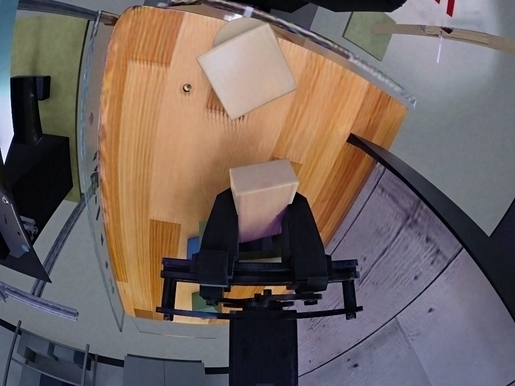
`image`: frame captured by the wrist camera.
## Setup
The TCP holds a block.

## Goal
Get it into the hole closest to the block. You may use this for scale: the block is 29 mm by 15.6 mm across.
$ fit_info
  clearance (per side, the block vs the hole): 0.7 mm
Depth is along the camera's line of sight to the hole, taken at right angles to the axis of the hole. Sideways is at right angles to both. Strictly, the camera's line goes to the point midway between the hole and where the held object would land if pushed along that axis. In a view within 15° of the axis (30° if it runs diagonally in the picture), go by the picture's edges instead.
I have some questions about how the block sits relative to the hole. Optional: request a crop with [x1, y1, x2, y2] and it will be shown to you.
[190, 150, 320, 280]
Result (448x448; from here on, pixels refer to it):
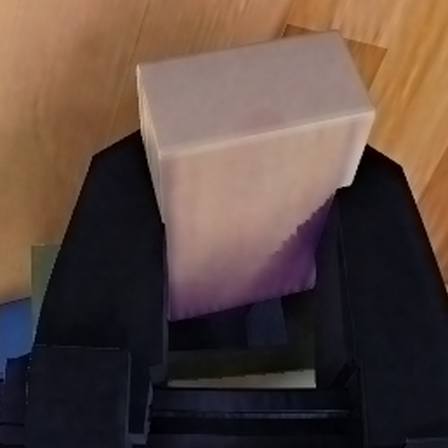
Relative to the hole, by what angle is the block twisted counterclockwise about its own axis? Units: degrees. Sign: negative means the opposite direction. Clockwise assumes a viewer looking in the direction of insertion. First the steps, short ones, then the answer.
Across its leading end, its midline runs from (160, 288) to (302, 255)
Matched to the hole, that would run from (158, 278) to (304, 264)
So it's rolled about 8° counterclockwise
Answer: +8
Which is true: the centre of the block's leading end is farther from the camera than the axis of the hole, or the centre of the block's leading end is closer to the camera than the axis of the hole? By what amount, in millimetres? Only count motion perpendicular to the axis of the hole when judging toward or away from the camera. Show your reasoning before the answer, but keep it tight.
Leading end at (232, 271), hole at (208, 308)
Gap along the axis ≈ 7.1 mm
Pushed straight in, it lands at (226, 284)
Its miss has a component of 29.8 px farther from the camera
Scale that way ≈ 4.57 px/mm
Offset = 29.8 / 4.57 = 6.5 mm
Answer: 6.5 mm farther
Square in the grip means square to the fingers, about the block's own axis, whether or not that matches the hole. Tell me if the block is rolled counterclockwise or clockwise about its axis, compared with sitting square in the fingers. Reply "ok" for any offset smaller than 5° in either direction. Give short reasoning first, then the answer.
Across its leading end, its midline runs from (160, 288) to (302, 255)
Square in the fingers, that would run from (158, 270) to (305, 272)
So it's rolled about 15° counterclockwise
Answer: Counterclockwise
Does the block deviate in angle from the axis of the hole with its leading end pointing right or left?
Right
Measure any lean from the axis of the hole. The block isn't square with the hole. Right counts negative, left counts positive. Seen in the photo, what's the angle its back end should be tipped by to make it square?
-8°
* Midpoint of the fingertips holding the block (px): (246, 170)
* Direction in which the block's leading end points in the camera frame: [-0.05, 0.54, 0.84]
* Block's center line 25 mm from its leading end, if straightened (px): (258, 219)
